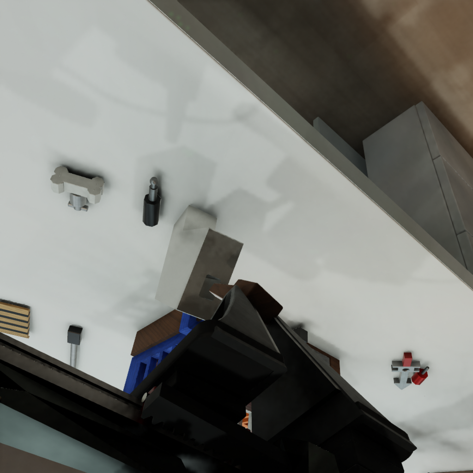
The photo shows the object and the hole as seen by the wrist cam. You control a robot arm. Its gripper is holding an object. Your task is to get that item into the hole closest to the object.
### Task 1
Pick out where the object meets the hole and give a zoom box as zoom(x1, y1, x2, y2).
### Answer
zoom(150, 240, 250, 340)
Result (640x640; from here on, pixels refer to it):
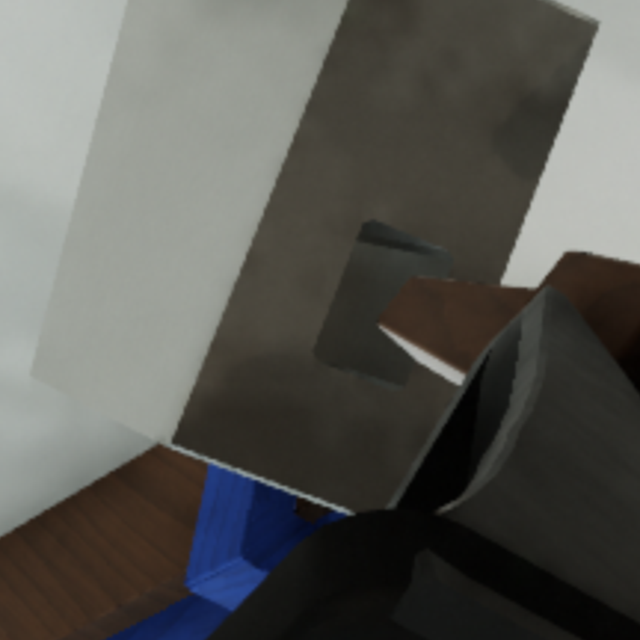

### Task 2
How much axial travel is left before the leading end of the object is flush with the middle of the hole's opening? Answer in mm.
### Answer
18.4 mm

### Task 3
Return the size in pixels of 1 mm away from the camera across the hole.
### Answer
10.0

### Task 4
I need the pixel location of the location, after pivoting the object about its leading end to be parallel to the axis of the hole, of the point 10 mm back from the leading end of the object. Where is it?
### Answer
[457, 329]

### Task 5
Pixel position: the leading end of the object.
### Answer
[416, 318]

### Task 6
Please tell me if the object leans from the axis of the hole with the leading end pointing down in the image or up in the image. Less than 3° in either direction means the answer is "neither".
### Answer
neither

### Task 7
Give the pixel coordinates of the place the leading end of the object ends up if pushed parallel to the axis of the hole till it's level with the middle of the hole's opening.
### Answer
[348, 300]

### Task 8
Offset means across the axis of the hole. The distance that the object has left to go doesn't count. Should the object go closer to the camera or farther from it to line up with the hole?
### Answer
Farther

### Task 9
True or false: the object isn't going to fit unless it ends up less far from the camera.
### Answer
False

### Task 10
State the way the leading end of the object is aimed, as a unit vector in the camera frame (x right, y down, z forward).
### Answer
[-0.39, 0.00, 0.92]

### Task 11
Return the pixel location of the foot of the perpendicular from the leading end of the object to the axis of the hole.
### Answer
[453, 323]

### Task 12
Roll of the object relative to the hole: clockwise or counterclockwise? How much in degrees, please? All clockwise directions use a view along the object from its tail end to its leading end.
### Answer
18.2° clockwise

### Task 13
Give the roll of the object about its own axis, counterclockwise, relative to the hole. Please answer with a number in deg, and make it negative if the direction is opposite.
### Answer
-18.2

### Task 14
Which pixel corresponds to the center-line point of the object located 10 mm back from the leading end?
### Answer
[458, 331]

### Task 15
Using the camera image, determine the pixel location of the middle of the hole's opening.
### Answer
[383, 305]
